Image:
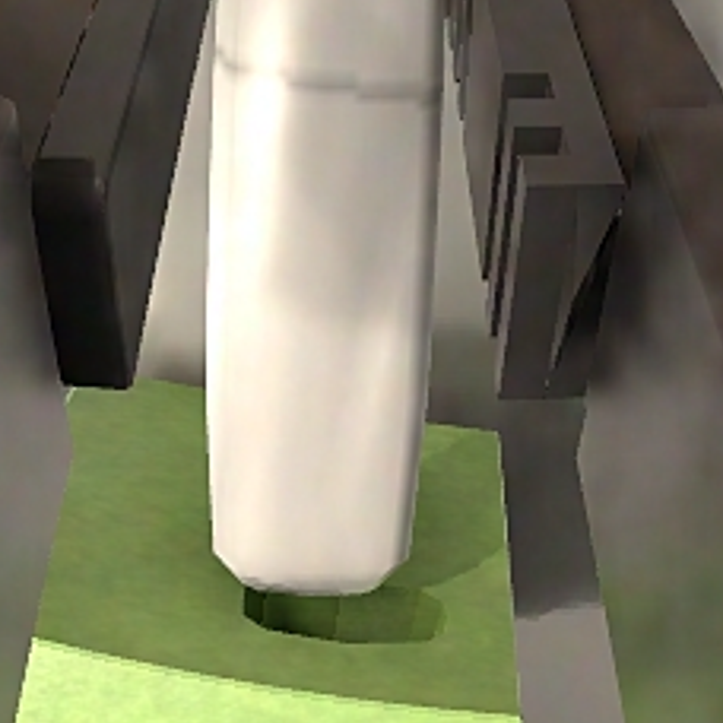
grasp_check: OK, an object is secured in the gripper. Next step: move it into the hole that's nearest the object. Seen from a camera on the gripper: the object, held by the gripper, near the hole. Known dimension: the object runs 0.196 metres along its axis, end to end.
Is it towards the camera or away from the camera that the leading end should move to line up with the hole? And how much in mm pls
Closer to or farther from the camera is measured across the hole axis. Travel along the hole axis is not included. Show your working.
Leading end at (309,583), hole at (345,610)
Gap along the axis ≈ 1.4 mm
Pushed straight in, it lands at (308,593)
Its miss has a component of 10.8 px away from the camera
Scale that way ≈ 5.74 px/mm
Offset = 10.8 / 5.74 = 1.9 mm
Answer: Towards, 1.9 mm
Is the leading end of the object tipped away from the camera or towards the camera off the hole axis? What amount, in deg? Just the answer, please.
Away, 7°
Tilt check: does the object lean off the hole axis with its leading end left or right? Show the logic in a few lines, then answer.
Leading end at (309,583)
50 mm back along its center line: (329,150)
If it were straight, that would be at (378,133)
The difference has a component of 42.8 px left
At about 11.59 px/mm, that's 42.8 / 11.59 = 3.7 mm
Its back end leans asin(3.7 / 50) = 4° that way, so its leading end points right
Answer: Right
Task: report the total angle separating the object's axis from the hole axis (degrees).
8°
